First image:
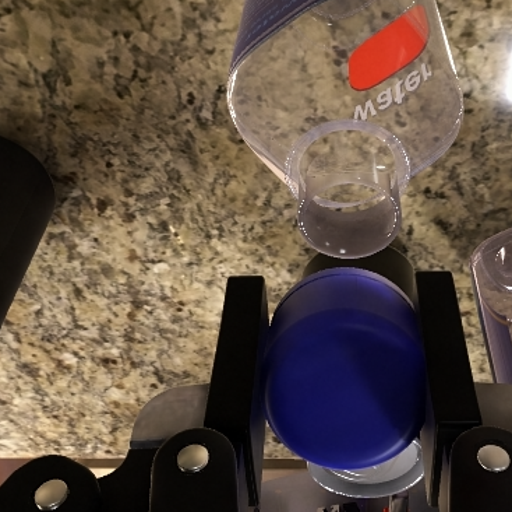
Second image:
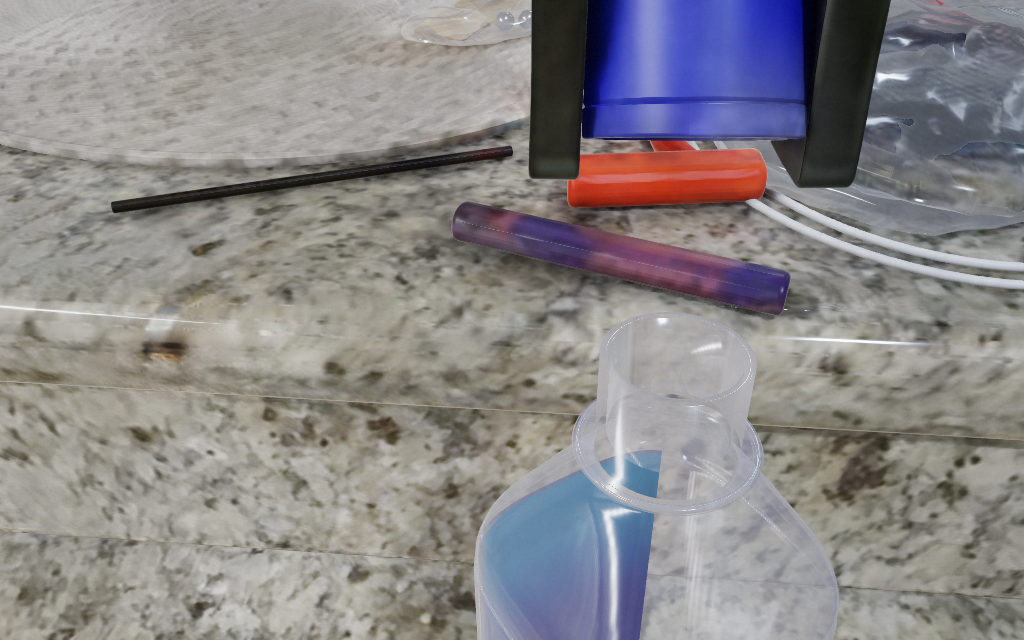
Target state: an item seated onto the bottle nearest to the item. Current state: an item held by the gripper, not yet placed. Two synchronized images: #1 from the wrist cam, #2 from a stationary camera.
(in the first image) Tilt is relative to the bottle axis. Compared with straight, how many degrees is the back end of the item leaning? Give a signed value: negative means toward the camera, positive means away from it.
-25°
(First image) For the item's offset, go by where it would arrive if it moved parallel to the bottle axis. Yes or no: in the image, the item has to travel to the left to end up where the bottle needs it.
No
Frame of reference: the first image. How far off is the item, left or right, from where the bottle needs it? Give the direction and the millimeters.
2 mm left
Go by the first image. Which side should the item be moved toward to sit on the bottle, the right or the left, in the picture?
right
